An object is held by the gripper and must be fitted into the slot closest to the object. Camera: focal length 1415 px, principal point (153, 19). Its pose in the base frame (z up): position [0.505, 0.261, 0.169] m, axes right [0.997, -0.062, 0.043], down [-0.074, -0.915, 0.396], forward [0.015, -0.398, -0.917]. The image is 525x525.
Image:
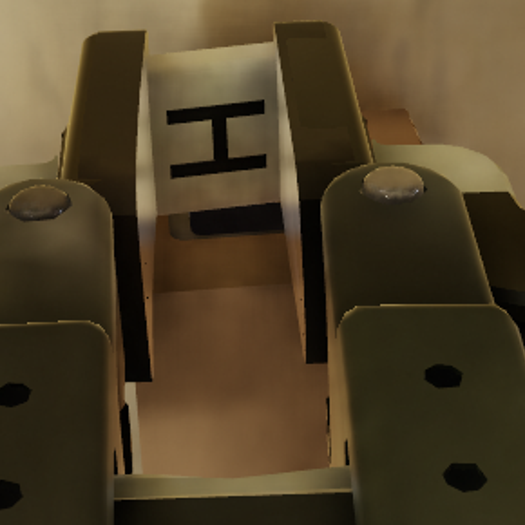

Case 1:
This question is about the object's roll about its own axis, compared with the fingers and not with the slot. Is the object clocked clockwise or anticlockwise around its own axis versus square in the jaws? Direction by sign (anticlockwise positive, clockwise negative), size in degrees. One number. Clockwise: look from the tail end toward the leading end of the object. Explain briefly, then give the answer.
Across its leading end, its midline runs from (136, 211) to (295, 192)
Square in the fingers, that would run from (136, 205) to (297, 198)
So it's rolled about 8° anticlockwise
Answer: 8
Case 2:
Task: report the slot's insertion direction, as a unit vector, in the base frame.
[0.00, -1.00, 0.00]
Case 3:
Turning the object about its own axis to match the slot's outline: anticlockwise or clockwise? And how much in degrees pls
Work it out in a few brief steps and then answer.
Across its leading end, its midline runs from (136, 211) to (295, 192)
Matched to the slot, that would run from (136, 208) to (296, 196)
So it's rolled about 4° anticlockwise
Answer: clockwise, 4 degrees
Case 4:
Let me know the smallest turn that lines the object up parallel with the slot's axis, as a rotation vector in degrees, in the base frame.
[-1, 0, 0]
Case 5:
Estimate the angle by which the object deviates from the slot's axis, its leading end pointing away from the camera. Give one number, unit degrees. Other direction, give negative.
1
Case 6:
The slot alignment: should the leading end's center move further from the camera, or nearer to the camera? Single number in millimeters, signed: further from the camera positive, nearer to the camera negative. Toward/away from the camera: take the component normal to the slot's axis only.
0.3
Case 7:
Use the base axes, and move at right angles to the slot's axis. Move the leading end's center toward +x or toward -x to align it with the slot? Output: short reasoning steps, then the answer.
Move to the right ≈ 7.0 mm, along [1.00, 0.00, 0.08]
Move further from the camera ≈ 0.3 mm, along [0.08, 0.00, -1.00]
x: 7.0 × 1.0 + 0.3 × 0.08 = 7.0 mm
Answer: +x
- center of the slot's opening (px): (276, 216)
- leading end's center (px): (216, 202)
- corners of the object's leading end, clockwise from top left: (134, 201), (291, 182), (299, 203), (138, 222)
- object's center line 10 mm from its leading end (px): (212, 128)
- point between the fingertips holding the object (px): (212, 102)
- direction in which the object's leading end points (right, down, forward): [0.06, 0.91, 0.42]
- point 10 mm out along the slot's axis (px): (273, 142)
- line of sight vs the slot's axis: 58 degrees
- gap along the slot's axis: 2.4 mm
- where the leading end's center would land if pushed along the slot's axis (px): (217, 219)
